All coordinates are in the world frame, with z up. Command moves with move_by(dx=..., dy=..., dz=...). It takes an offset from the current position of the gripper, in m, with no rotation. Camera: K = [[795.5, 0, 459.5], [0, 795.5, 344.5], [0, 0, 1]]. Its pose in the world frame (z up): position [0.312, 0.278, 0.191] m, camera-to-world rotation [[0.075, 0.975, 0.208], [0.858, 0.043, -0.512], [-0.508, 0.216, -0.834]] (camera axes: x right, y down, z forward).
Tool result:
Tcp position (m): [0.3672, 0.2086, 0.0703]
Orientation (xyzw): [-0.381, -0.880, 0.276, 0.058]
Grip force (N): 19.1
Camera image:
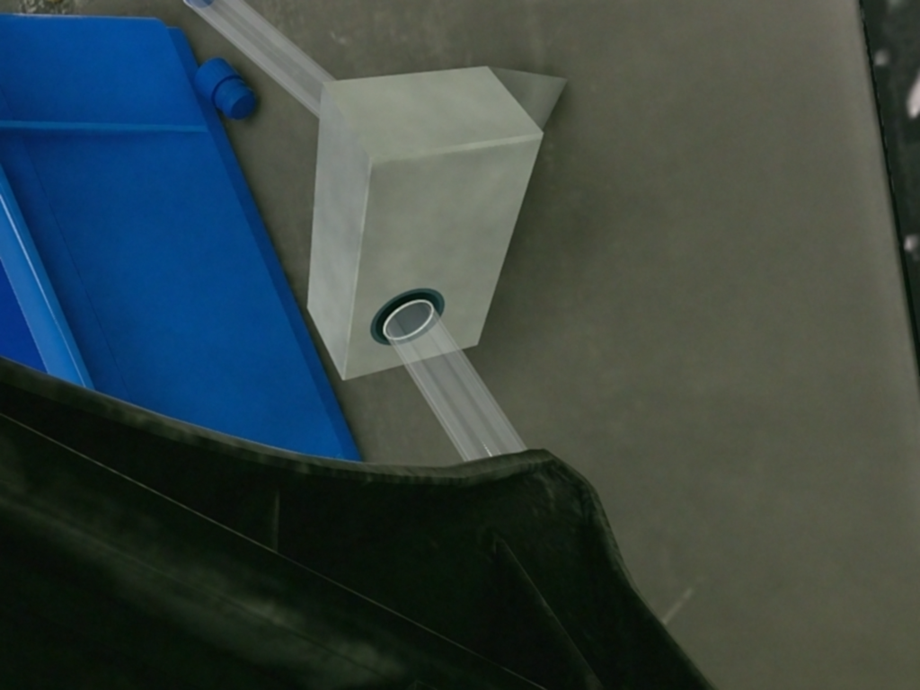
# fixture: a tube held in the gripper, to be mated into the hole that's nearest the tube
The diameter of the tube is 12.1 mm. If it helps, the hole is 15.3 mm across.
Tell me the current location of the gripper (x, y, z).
[0.3672, 0.2086, 0.0703]
